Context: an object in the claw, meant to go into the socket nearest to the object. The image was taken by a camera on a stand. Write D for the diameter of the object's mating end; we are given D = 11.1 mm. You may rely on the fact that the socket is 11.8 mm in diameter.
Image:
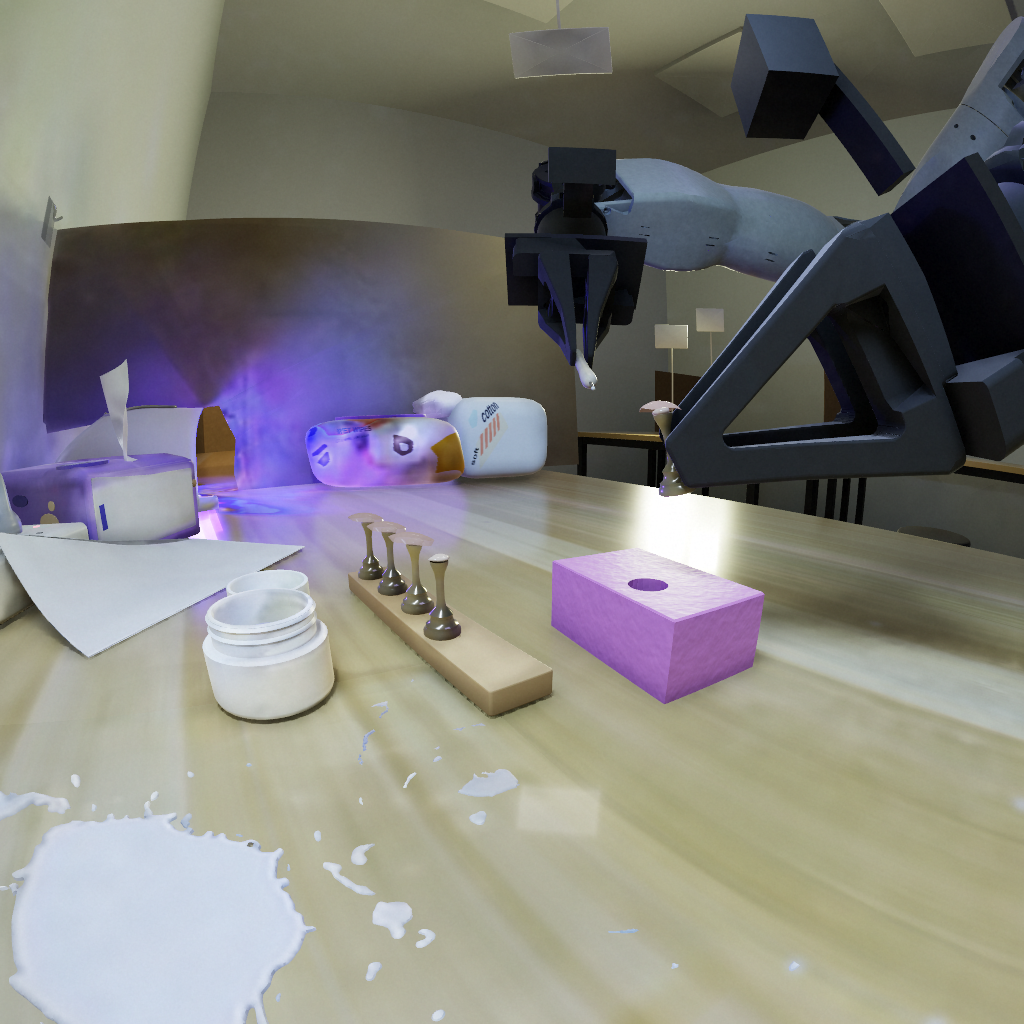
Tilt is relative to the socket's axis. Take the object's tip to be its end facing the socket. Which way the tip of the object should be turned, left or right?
It should be turned to the left.

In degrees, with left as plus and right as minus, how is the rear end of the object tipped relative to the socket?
+13°

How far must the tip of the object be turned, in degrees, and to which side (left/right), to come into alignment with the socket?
13 degrees, left

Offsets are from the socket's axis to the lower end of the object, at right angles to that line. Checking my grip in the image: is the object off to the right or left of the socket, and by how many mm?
Right, 7.1 mm

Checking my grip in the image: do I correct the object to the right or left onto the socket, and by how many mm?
Left, 7.1 mm

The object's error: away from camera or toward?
Away from the camera.

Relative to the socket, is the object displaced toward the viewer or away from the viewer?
Away from the viewer
